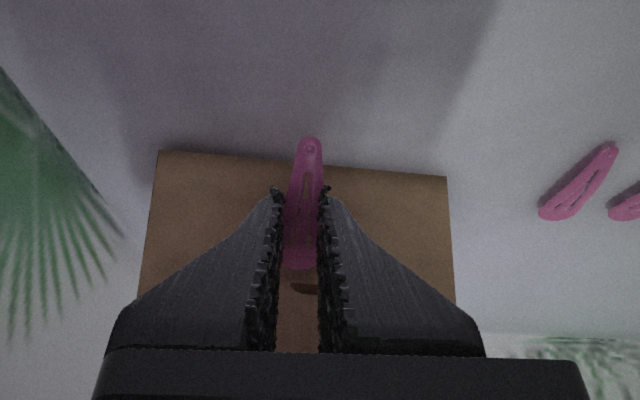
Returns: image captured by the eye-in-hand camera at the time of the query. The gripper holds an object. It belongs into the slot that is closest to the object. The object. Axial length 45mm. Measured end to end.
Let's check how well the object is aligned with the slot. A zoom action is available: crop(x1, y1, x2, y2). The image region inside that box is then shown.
crop(180, 100, 380, 300)
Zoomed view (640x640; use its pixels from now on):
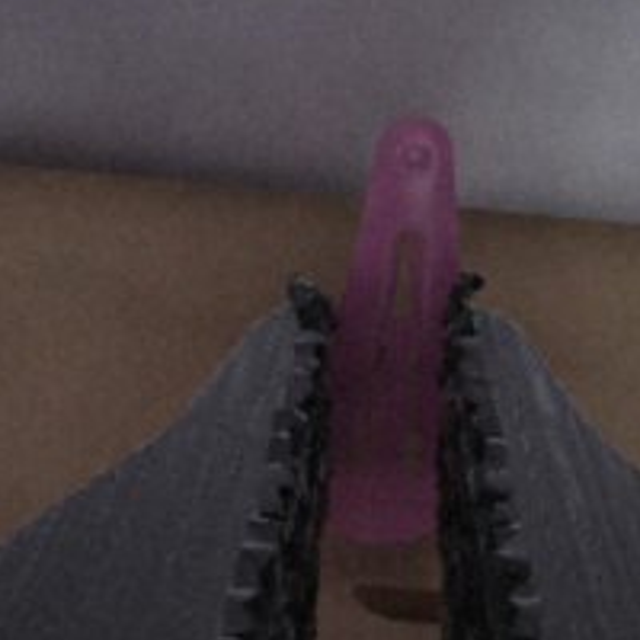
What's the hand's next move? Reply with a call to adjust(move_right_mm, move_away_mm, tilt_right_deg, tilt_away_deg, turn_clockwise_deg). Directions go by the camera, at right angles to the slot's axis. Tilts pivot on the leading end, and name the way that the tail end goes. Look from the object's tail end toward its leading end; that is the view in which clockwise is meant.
adjust(6.2, -1.5, 10, -18, 0)
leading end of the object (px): (377, 542)
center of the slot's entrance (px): (429, 606)
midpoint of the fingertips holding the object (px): (388, 358)
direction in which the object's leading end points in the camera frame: [-0.09, 0.73, 0.68]
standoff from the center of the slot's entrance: 6 mm
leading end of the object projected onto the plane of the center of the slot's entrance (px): (369, 566)
